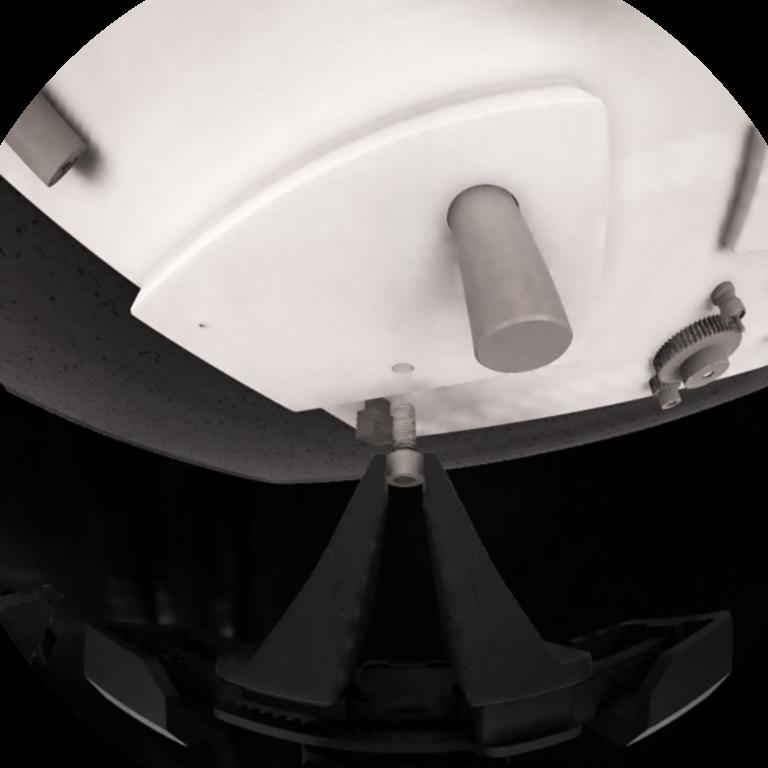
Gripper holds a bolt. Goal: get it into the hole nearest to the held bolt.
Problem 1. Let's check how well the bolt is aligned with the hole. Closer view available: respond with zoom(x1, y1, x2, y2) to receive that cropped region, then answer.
zoom(310, 330, 480, 500)
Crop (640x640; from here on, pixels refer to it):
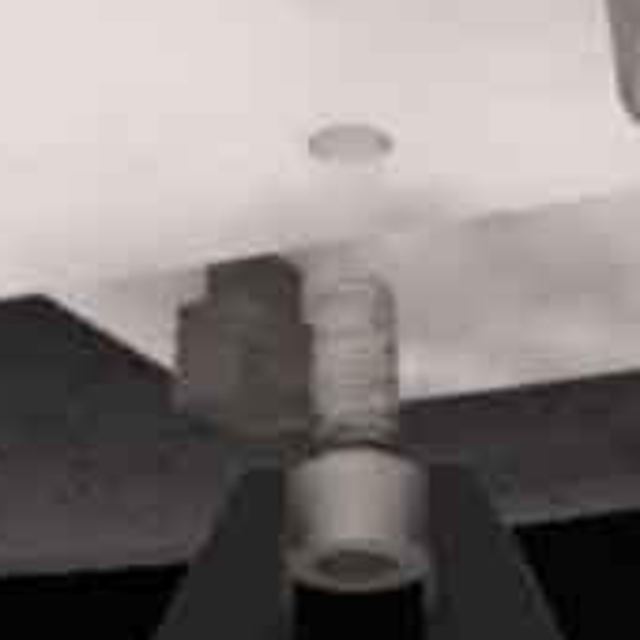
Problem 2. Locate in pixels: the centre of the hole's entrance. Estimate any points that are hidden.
(350, 147)
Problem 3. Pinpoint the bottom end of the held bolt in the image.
(354, 296)
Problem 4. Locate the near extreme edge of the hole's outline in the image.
(350, 125)
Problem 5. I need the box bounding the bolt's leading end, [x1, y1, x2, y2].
[312, 272, 395, 319]
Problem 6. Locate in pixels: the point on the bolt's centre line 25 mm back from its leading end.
(357, 532)
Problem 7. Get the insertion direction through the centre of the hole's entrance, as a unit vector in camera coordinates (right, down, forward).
[0.02, -0.90, 0.44]
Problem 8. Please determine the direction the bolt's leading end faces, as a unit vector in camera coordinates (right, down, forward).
[0.02, -0.77, 0.64]
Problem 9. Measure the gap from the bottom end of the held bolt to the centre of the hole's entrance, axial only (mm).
18.0 mm
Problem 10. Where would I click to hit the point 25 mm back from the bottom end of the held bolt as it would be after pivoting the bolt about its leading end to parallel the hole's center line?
(355, 550)
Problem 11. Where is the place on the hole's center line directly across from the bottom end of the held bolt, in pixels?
(352, 305)
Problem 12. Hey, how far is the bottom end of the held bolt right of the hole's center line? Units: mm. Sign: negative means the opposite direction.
+0.2
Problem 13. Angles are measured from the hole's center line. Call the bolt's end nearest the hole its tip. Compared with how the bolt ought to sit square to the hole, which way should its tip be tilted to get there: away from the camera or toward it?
Toward it
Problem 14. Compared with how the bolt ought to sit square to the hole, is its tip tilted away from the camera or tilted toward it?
Away from the camera
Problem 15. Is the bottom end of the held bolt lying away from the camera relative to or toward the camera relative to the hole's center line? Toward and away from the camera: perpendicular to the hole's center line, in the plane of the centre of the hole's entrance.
Toward
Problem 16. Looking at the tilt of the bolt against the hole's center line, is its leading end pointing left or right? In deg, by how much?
0 degrees
